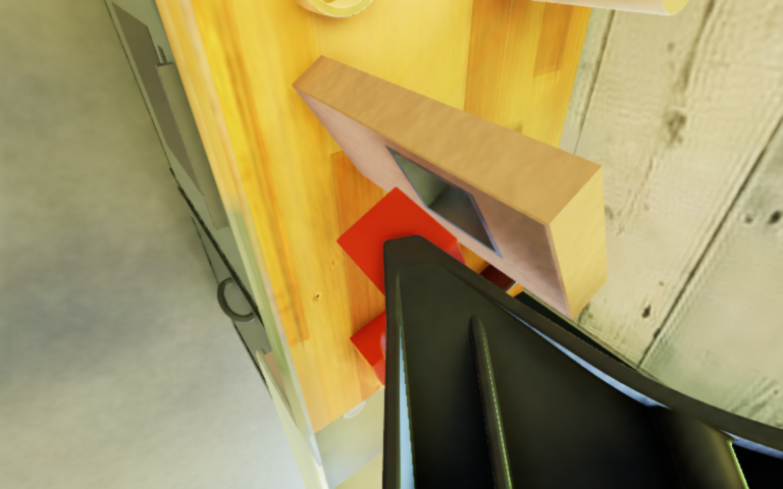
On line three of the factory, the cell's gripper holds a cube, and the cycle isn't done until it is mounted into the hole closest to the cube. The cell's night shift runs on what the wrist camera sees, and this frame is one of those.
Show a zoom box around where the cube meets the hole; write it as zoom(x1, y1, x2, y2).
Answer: zoom(350, 70, 600, 320)
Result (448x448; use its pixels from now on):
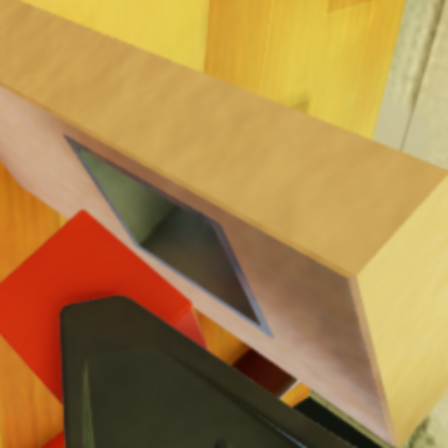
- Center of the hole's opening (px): (169, 237)
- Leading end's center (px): (151, 288)
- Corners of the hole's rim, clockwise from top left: (74, 145), (212, 226), (262, 327), (139, 245)
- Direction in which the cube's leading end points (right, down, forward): [0.74, -0.67, 0.08]
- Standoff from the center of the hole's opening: 8 mm
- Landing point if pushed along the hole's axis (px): (179, 259)

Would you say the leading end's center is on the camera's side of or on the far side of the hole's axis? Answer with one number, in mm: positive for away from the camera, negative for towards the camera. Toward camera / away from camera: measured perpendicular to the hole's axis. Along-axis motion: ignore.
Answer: 8

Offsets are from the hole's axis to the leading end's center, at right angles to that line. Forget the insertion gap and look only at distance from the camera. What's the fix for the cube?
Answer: Move it toward the camera.

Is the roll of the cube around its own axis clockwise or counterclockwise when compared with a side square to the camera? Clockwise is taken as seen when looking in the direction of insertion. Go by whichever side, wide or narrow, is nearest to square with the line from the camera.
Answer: Counterclockwise

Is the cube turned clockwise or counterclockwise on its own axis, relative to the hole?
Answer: Clockwise
